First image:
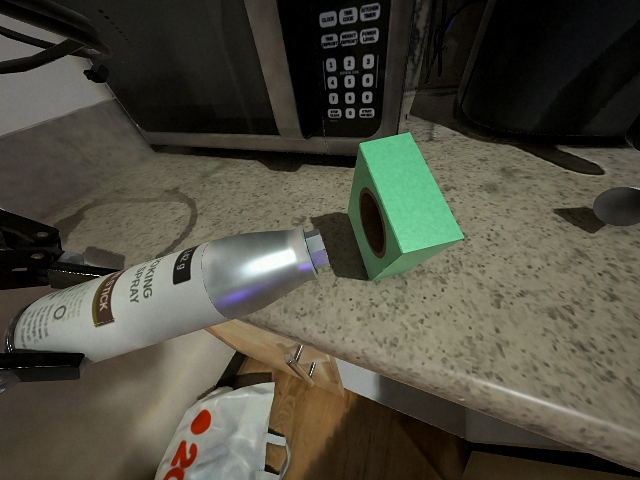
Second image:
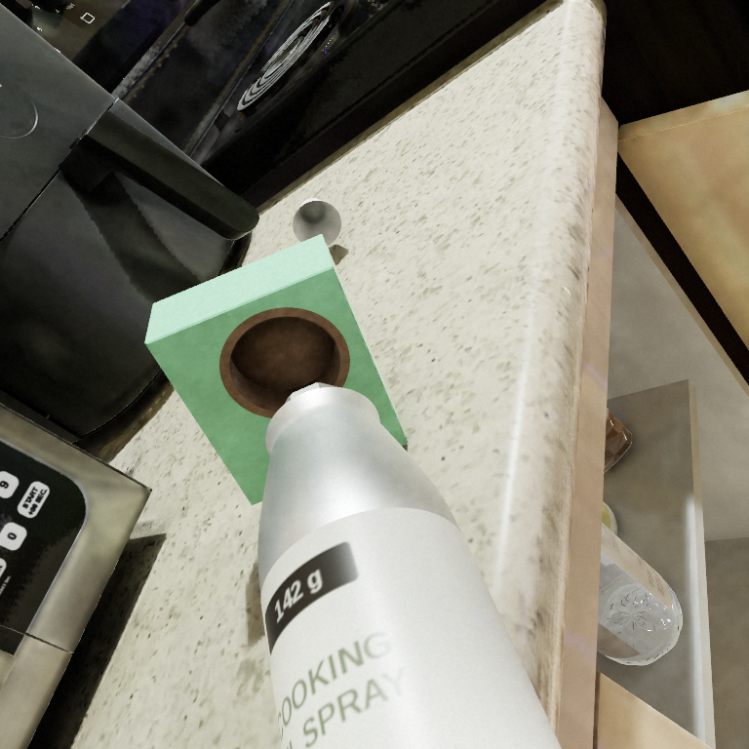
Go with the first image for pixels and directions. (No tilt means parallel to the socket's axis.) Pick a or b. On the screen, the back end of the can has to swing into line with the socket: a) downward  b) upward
b
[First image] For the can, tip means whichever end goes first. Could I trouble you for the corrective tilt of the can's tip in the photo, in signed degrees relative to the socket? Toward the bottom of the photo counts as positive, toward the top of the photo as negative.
+4°
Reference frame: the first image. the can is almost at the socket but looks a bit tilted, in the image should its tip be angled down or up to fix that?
its tip should be angled down.
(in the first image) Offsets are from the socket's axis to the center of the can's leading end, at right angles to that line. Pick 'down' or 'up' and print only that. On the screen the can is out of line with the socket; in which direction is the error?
down
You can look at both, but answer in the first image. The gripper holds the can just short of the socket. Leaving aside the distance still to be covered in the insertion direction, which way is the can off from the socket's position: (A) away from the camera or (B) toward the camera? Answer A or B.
B
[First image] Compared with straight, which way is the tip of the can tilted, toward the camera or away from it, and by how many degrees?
Toward the camera, 4°
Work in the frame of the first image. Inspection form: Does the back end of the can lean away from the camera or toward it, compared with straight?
The back end leans 4° away from the camera.
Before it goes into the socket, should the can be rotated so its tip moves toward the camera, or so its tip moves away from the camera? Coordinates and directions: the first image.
It should be rotated so its tip moves away from the camera.
